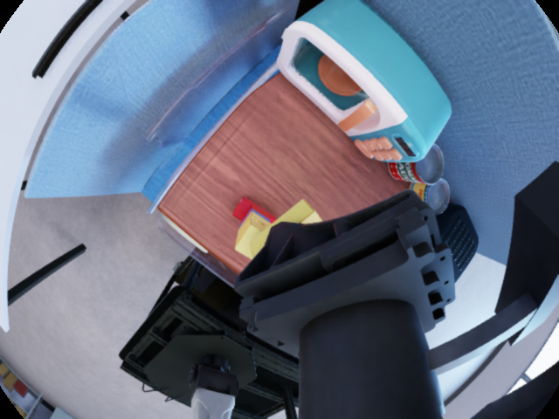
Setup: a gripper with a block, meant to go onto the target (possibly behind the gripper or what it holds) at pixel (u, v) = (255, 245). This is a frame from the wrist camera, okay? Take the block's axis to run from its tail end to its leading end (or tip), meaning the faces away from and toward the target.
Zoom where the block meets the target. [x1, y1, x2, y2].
[180, 140, 360, 320]
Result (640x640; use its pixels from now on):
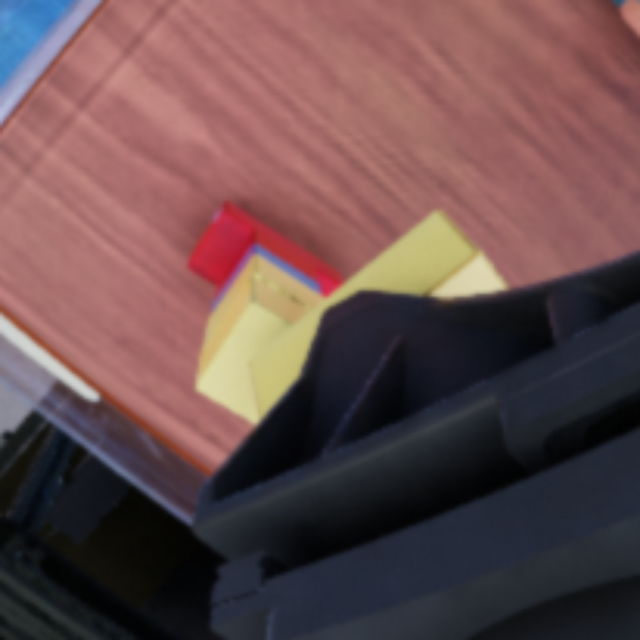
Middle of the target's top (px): (267, 373)
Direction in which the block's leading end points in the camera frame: [-0.22, -0.37, 0.90]
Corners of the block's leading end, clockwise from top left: (245, 360), (439, 206), (500, 286), (317, 429)
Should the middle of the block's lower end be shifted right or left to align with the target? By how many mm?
30.2 mm left
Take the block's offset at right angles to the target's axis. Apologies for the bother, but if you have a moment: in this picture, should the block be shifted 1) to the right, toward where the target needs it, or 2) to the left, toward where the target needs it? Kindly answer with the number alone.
2
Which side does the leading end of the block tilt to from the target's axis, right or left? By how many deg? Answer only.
2.8° left
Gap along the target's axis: 10.9 mm
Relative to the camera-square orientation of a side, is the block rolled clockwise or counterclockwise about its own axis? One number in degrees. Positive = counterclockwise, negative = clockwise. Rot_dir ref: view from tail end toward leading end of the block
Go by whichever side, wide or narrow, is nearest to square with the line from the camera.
12.2
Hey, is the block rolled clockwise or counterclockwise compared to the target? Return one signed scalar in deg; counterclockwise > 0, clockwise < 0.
-17.3
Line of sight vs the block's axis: 30.7°
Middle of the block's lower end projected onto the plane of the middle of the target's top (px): (369, 311)
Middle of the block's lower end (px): (375, 323)
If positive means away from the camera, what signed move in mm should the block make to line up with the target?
+9.6 mm
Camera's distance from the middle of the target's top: 21.7 cm
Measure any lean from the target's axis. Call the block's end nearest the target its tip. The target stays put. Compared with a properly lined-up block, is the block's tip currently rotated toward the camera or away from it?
The tip is rotated 11.0° toward the camera.
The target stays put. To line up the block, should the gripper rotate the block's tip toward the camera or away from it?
Rotate the tip 11.0° away from the camera.
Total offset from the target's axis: 31.7 mm
